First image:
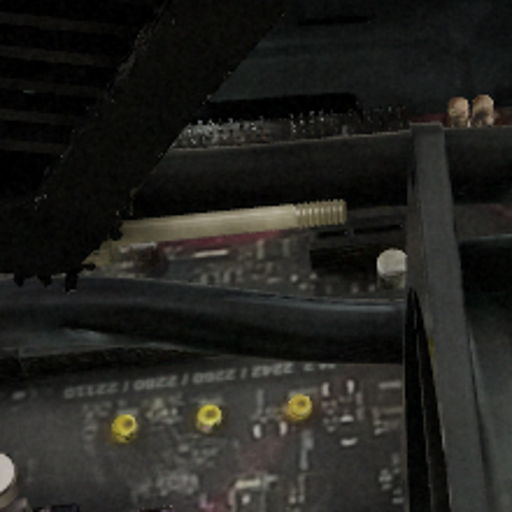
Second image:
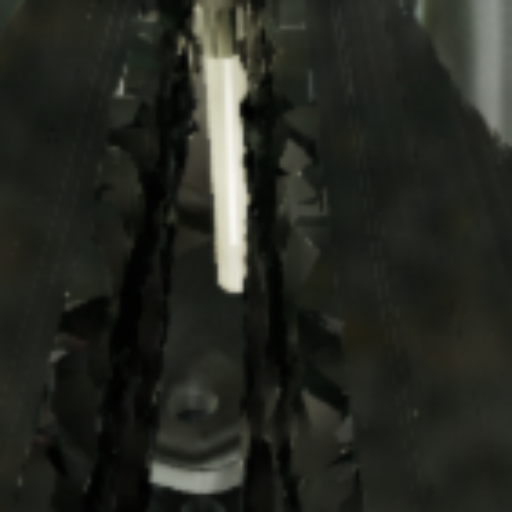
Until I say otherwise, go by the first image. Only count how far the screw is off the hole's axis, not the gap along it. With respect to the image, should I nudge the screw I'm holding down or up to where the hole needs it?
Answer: up
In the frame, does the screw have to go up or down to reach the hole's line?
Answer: It has to go up in the frame.
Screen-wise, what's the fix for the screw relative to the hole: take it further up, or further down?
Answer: Take it further up on the screen.
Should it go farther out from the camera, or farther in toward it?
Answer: Farther in toward the camera, 8.1 mm.
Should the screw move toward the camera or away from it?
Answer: toward
